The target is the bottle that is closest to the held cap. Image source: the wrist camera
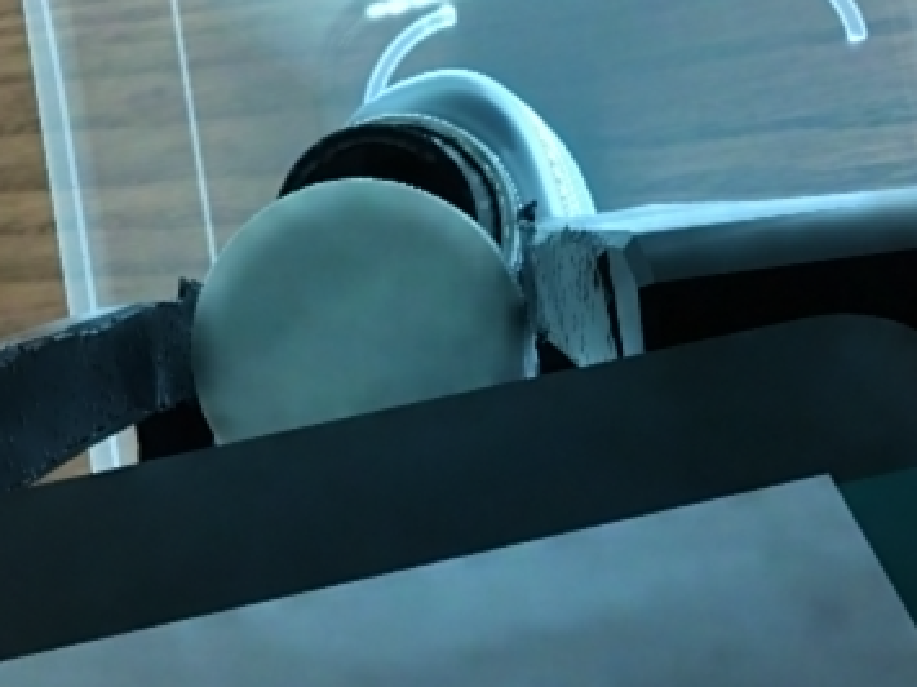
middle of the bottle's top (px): [372, 228]
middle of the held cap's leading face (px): [377, 339]
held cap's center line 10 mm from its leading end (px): [364, 343]
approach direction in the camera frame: [0.19, 0.04, 0.98]
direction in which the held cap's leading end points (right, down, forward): [0.03, 0.06, 1.00]
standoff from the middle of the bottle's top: 19 mm
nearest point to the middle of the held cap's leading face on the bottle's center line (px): [319, 223]
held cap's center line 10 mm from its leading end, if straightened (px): [346, 345]
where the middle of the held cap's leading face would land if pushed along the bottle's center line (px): [422, 328]
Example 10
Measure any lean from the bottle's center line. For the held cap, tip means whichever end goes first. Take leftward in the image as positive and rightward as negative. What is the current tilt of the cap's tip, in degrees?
9°
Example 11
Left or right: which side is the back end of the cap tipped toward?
Right
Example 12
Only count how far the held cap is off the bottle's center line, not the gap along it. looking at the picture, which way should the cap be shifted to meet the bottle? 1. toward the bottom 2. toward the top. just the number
2
